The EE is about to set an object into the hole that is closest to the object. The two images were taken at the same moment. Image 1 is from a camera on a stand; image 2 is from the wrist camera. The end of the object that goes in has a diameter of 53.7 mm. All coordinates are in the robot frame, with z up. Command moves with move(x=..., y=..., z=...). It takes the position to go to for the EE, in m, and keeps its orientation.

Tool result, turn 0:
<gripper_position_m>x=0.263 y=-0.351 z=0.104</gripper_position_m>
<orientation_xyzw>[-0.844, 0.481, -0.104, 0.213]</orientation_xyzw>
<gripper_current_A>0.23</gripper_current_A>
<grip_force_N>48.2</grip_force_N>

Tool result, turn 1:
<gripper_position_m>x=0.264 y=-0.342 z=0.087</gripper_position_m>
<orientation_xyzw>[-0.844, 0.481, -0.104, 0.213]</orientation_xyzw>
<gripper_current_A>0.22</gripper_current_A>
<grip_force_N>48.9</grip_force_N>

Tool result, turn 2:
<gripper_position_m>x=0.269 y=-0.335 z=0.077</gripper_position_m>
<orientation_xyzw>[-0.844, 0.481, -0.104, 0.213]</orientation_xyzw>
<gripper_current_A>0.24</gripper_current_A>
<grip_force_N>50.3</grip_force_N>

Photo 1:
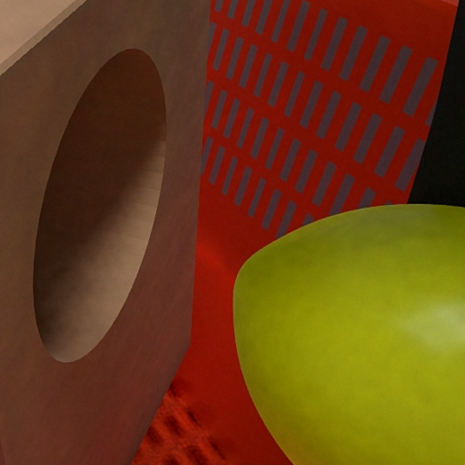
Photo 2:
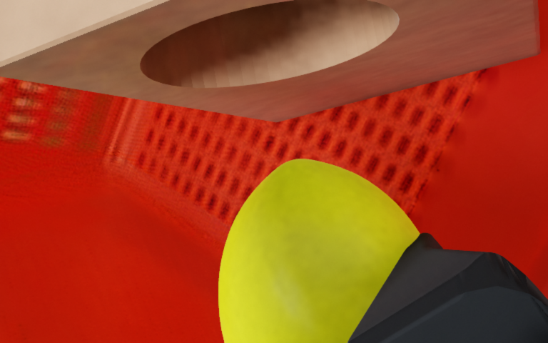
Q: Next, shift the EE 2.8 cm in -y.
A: move(x=0.269, y=-0.363, z=0.077)

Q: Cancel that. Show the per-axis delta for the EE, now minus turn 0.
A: x=0.006 y=0.016 z=-0.027
